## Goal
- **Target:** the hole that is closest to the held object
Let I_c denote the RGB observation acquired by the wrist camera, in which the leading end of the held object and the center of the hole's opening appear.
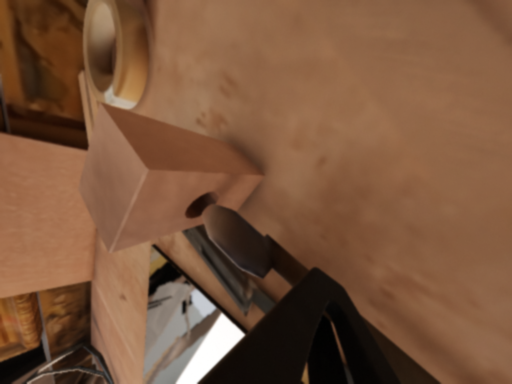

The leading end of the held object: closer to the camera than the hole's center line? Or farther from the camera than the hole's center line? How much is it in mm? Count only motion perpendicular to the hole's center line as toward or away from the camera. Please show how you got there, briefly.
Leading end at (208, 210), hole at (203, 205)
Gap along the axis ≈ 3.3 mm
Pushed straight in, it lands at (204, 205)
Its miss has a component of 1.4 px farther from the camera
Scale that way ≈ 0.84 px/mm
Offset = 1.4 / 0.84 = 1.7 mm
=> Farther, 1.7 mm
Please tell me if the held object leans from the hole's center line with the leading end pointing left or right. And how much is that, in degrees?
Left, 8 degrees
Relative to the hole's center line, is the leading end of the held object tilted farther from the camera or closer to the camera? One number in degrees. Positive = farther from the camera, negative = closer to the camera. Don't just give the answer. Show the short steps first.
If it were straight, the held object would be seen about 67° from end-on
It's seen about 66° from end-on
Its back end leans 67 - 66 = 1° closer to the camera, so its leading end points farther from the camera
=> 1
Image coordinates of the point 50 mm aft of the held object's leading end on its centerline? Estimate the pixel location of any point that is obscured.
(286, 282)
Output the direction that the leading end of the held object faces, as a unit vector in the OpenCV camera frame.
[-0.76, -0.59, 0.27]
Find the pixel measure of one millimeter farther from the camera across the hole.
0.9
